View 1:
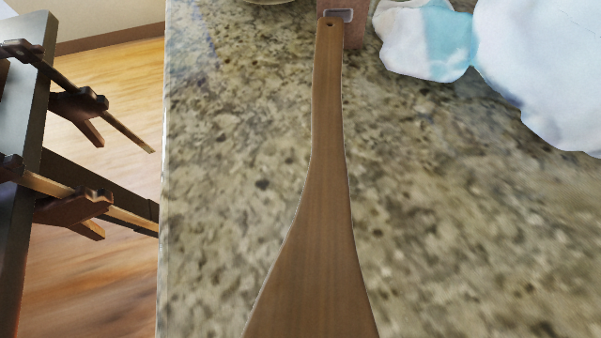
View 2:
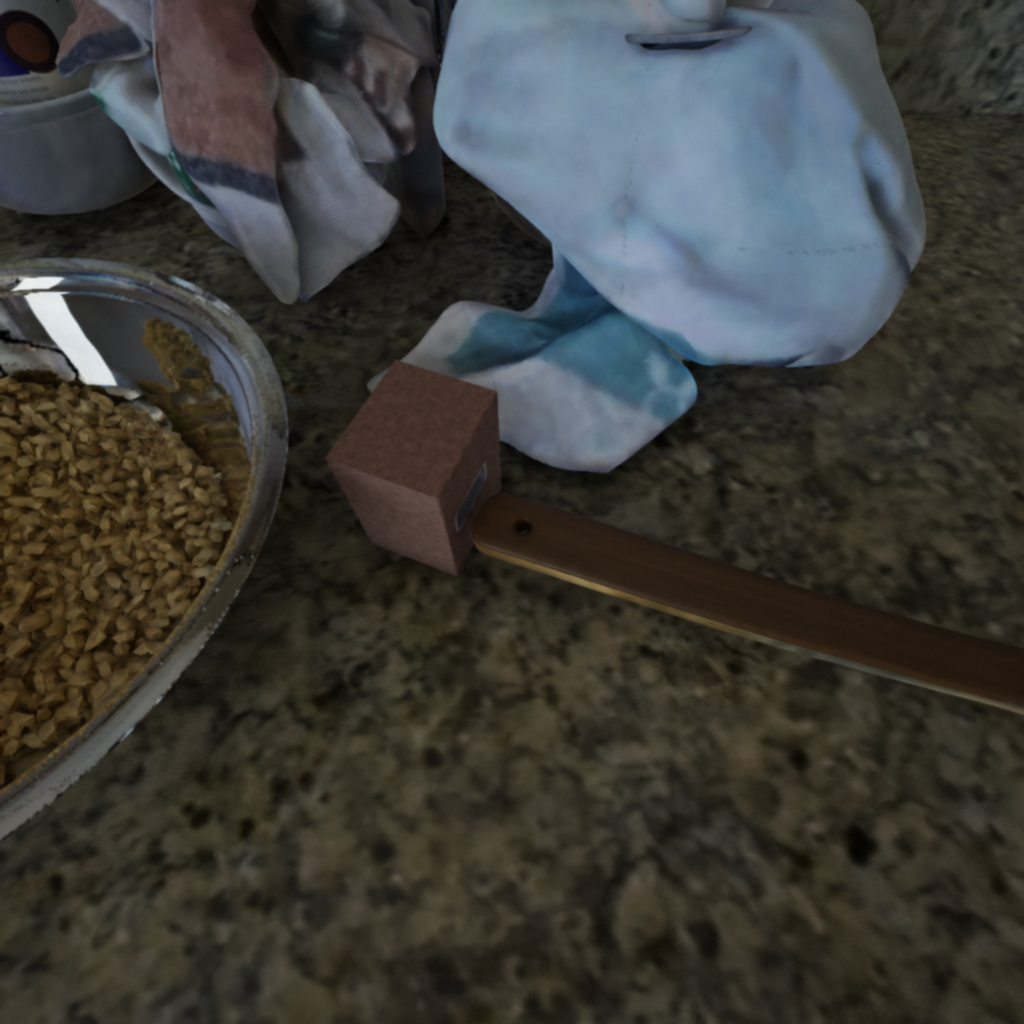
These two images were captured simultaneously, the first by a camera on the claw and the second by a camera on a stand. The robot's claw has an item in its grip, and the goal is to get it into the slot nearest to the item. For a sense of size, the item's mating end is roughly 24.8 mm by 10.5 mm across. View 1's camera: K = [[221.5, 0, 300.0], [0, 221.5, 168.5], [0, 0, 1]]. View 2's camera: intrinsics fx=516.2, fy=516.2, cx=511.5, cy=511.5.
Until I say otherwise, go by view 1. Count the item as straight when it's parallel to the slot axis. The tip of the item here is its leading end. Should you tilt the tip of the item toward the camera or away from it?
toward
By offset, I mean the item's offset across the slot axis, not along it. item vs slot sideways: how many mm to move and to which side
7.1 mm, right
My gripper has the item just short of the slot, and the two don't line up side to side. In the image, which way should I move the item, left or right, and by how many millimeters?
Right, 7.1 mm
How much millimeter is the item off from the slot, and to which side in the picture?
7.1 mm to the left
